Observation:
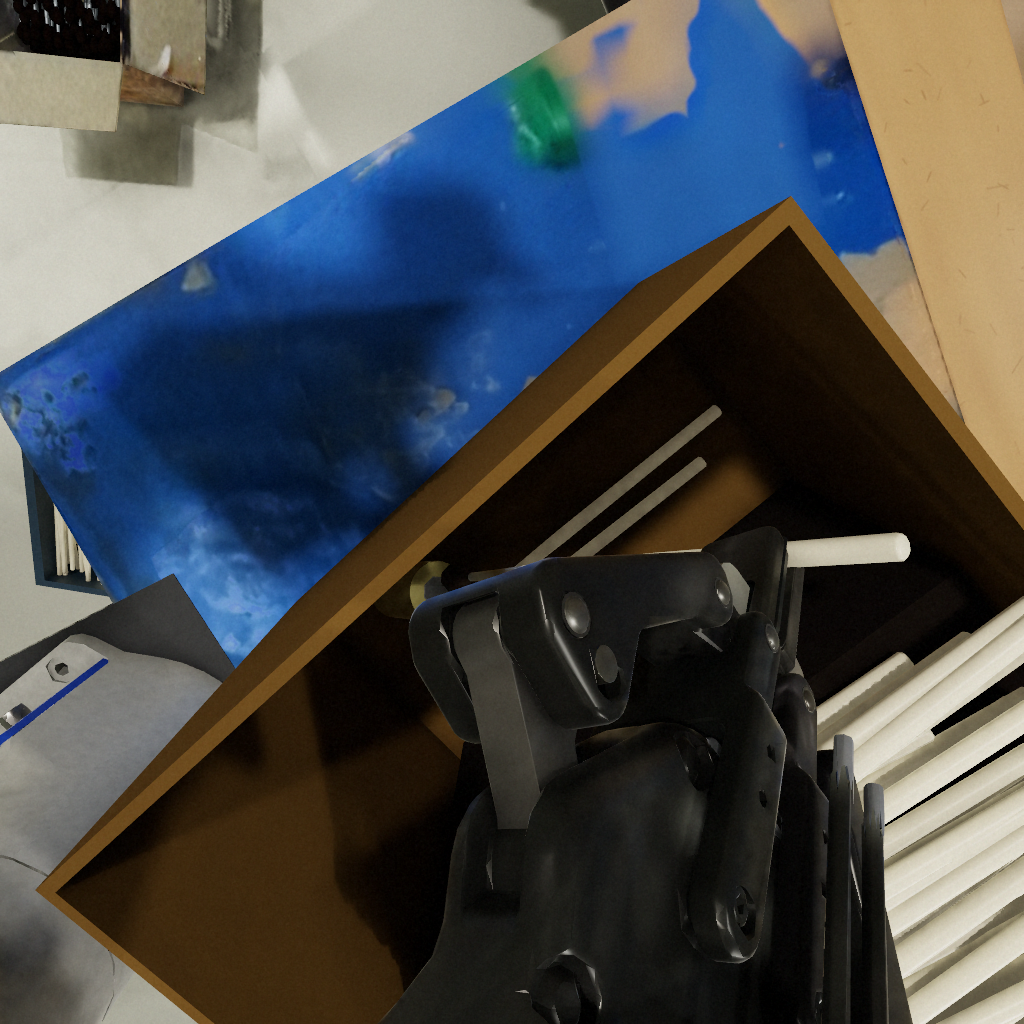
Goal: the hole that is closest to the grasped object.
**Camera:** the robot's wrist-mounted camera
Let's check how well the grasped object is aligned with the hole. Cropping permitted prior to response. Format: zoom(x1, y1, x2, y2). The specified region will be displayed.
zoom(380, 500, 520, 640)
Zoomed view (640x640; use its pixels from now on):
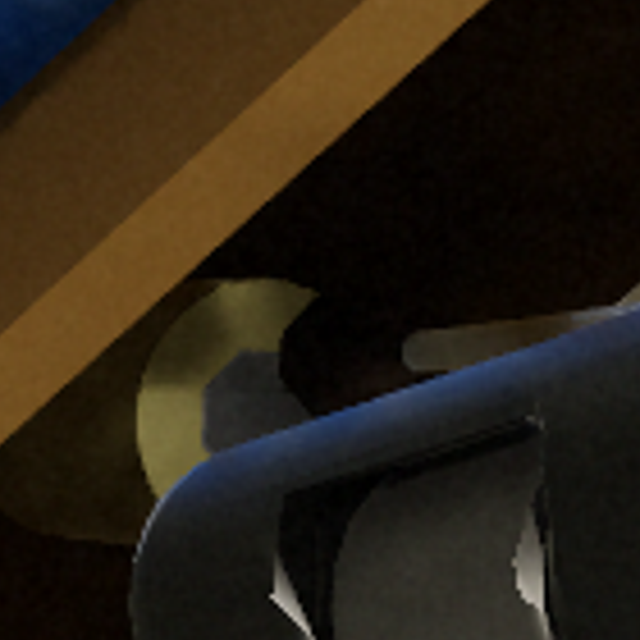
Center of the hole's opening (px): [264, 418]
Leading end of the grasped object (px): [310, 359]
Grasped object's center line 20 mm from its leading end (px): [419, 352]
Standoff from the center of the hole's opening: 1.88 cm
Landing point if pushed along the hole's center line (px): [227, 359]

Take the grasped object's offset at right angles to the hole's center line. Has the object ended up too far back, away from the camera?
No

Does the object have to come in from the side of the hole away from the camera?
No

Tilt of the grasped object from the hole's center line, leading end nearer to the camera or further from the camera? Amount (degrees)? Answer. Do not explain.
3 degrees nearer

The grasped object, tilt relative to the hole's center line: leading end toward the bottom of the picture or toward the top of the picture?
Down

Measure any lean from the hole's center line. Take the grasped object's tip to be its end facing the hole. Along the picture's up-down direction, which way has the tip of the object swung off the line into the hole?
Downward
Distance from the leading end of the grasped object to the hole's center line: 0.73 cm
